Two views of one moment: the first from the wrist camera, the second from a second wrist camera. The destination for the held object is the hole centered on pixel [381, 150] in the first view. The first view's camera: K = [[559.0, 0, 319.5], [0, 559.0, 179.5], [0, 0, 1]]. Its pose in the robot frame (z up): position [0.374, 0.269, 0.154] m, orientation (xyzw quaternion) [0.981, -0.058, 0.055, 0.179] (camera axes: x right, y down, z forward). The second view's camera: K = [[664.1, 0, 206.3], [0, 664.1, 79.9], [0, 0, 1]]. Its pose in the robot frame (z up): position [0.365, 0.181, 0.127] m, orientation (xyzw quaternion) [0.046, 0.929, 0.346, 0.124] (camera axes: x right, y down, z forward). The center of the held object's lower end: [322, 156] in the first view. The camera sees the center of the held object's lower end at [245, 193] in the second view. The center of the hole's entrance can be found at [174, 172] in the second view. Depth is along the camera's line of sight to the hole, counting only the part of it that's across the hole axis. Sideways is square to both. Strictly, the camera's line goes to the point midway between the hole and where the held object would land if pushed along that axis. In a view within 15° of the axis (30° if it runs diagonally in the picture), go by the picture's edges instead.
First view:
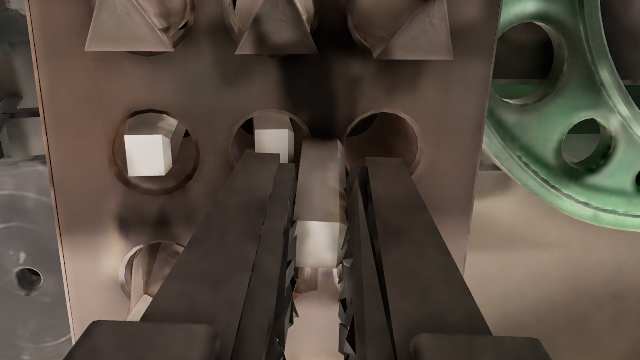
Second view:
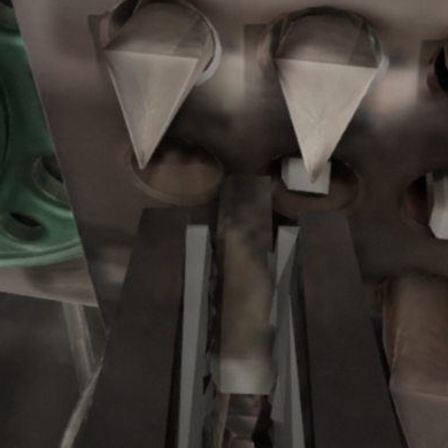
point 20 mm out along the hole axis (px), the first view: [420, 200]
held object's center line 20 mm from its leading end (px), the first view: [319, 228]
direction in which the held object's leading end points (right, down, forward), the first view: [0.02, -0.45, 0.89]
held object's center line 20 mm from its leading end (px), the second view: [243, 341]
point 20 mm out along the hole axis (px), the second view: [129, 317]
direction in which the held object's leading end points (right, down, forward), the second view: [0.06, -0.57, 0.82]
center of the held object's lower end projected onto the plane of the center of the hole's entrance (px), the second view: [247, 180]
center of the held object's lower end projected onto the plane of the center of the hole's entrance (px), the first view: [321, 152]
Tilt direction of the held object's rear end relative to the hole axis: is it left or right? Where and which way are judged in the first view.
left
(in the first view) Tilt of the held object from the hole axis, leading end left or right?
right
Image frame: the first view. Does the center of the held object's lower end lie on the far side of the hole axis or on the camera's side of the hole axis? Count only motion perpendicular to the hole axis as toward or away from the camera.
camera's side
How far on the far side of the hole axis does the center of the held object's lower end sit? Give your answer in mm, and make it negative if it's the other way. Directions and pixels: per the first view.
-5.0
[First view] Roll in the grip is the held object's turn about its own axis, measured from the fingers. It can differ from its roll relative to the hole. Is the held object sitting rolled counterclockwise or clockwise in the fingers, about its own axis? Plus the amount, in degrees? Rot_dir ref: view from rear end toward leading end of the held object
clockwise, 1 degree
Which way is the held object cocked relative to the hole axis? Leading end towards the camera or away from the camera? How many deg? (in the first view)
towards, 1 degree
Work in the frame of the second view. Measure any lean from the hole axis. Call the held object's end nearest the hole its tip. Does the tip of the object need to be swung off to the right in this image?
Yes.
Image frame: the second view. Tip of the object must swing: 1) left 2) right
2
